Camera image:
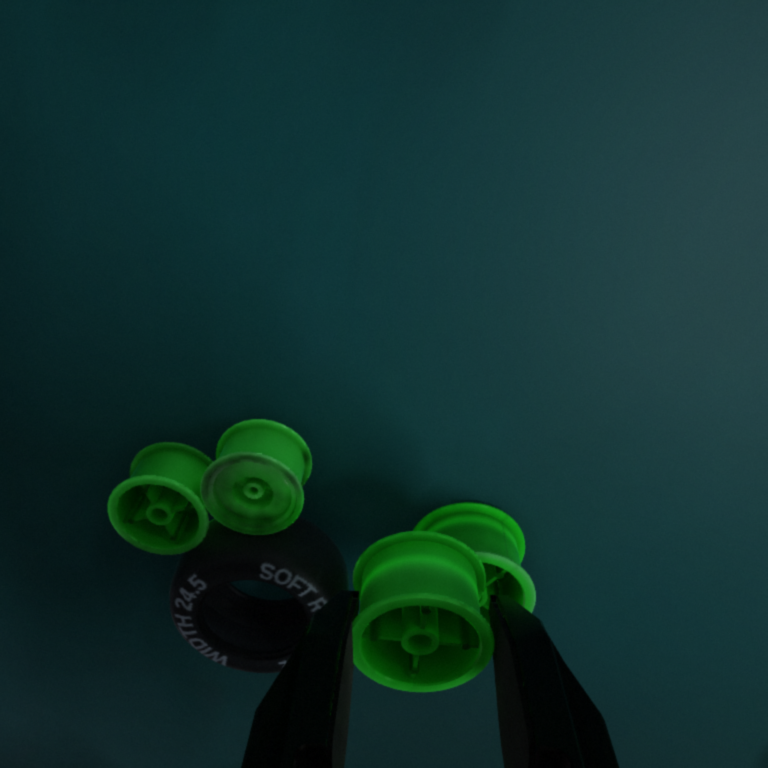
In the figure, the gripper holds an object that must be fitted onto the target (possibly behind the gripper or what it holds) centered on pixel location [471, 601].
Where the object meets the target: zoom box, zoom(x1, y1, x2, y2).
zoom(180, 400, 540, 760)
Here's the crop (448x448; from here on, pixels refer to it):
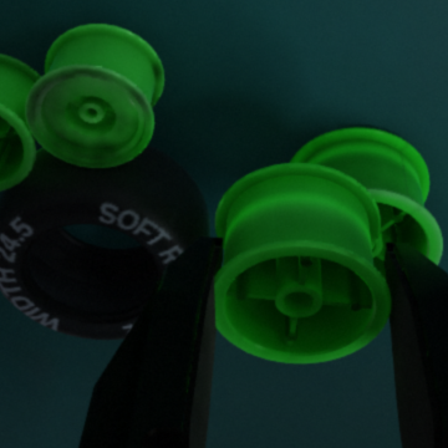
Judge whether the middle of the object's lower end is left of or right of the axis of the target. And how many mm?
13.4 mm left
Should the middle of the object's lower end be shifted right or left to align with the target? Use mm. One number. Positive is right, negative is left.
13.4
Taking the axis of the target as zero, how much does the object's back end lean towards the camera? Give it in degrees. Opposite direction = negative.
-2
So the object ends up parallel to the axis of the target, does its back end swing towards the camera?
yes
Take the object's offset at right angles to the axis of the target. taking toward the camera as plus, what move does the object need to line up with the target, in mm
-11.0 mm
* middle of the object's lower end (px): [297, 222]
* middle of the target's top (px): [362, 250]
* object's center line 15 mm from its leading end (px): [298, 283]
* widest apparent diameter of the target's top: 161 px
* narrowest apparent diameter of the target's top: 113 px
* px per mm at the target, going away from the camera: 3.3
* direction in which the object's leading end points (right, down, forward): [0.03, -0.51, 0.86]
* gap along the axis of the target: 2.2 mm
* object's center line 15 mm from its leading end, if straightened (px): [297, 281]
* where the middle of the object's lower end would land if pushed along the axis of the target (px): [297, 214]
